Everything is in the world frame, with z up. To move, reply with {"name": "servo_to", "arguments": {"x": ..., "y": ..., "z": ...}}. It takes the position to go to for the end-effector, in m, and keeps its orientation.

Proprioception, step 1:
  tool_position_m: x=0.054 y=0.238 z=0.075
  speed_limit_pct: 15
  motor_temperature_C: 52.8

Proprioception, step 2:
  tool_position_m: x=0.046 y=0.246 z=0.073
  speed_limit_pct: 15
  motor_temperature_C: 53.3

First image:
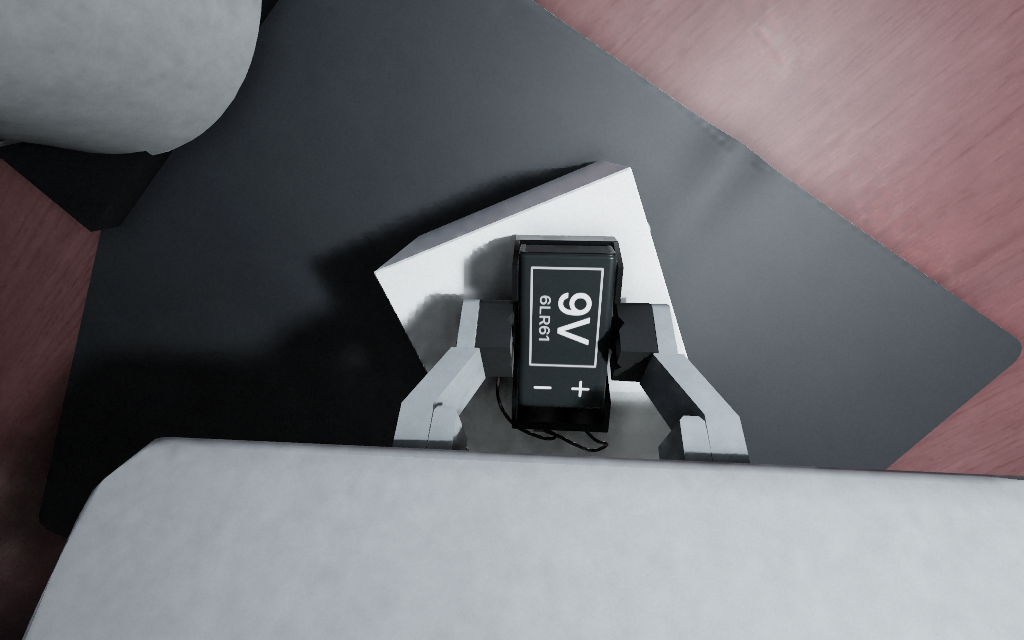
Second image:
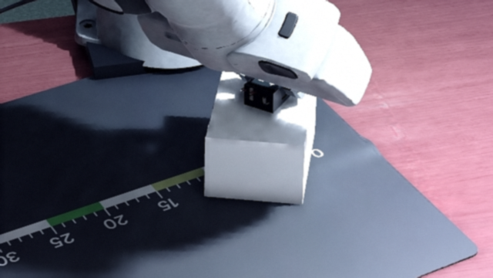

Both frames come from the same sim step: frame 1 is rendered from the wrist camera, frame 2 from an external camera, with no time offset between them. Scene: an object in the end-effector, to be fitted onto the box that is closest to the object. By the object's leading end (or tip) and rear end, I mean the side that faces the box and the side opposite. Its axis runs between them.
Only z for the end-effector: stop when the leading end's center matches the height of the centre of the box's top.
{"name": "servo_to", "arguments": {"x": 0.046, "y": 0.246, "z": 0.071}}
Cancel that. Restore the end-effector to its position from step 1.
{"name": "servo_to", "arguments": {"x": 0.054, "y": 0.238, "z": 0.075}}
